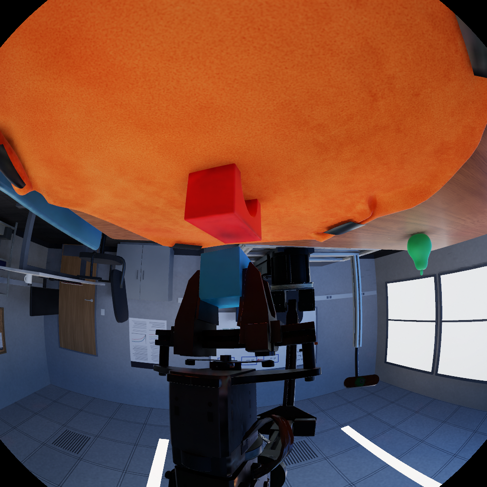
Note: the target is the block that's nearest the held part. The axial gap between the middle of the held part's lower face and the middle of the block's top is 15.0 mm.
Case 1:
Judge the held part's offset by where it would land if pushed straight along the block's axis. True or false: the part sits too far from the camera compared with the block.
True

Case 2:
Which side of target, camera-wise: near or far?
Far.

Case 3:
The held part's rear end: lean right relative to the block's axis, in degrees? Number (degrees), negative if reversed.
1

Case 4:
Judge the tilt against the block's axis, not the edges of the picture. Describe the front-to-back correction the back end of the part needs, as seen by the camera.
Leaning away from the camera

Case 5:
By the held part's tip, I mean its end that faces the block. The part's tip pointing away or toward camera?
away

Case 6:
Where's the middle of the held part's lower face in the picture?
[228, 258]

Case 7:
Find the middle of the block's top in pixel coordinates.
[228, 232]

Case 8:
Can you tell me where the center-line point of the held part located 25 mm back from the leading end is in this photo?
[228, 296]

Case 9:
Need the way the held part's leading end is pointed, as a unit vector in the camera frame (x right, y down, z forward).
[-0.03, -0.89, 0.46]

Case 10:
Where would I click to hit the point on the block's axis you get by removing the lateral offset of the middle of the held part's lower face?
[228, 255]

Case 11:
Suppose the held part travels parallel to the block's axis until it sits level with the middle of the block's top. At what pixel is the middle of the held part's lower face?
[228, 236]
